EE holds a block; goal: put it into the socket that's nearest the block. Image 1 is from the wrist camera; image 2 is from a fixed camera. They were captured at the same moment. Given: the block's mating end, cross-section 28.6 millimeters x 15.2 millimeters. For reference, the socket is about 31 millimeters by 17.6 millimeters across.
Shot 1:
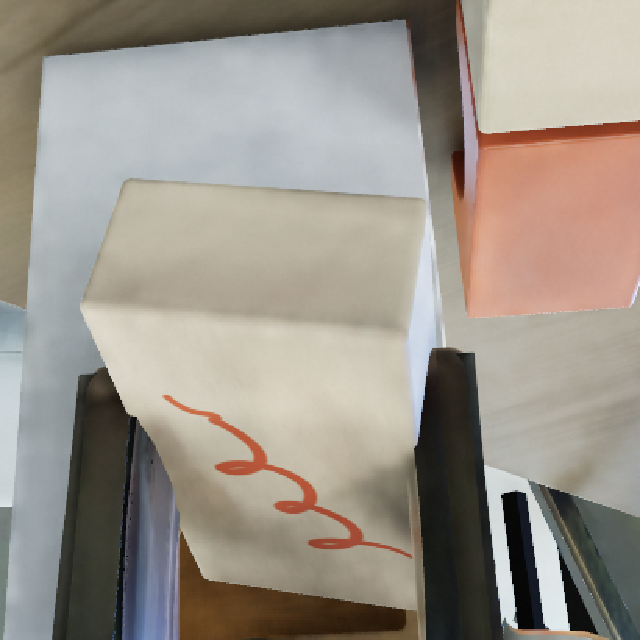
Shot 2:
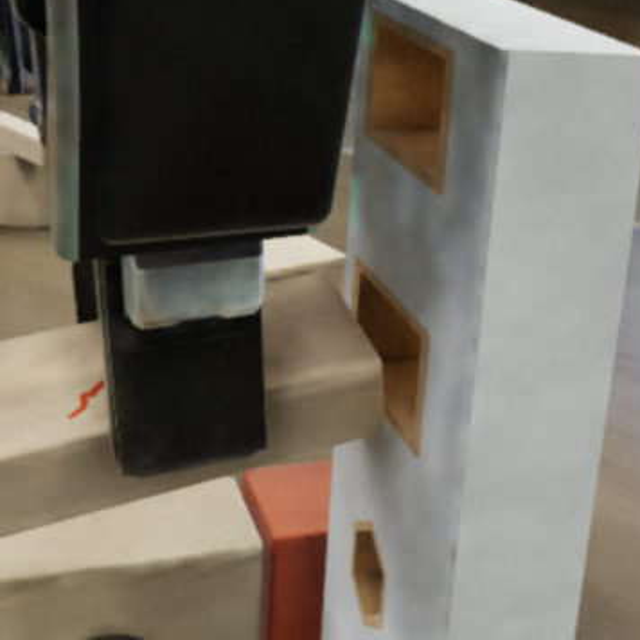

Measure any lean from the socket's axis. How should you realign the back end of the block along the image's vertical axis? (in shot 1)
Tilt it down
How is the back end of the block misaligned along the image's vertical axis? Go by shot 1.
Tilted up
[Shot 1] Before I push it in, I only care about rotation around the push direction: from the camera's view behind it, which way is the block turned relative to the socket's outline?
Clockwise
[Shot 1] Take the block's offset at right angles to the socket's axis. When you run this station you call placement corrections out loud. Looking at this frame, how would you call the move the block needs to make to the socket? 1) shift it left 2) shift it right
1
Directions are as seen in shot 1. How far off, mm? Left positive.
-6 mm
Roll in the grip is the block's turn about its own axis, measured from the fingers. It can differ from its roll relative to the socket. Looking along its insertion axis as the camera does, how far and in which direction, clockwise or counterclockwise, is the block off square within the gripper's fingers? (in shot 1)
It's 11° clockwise off square in the fingers.
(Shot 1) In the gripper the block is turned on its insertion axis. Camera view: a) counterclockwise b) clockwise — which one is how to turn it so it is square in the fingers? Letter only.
a
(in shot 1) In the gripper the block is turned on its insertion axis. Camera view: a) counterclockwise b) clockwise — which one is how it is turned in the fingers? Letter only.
b
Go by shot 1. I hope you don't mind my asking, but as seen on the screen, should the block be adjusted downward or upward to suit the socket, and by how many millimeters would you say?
Downward, 2 mm
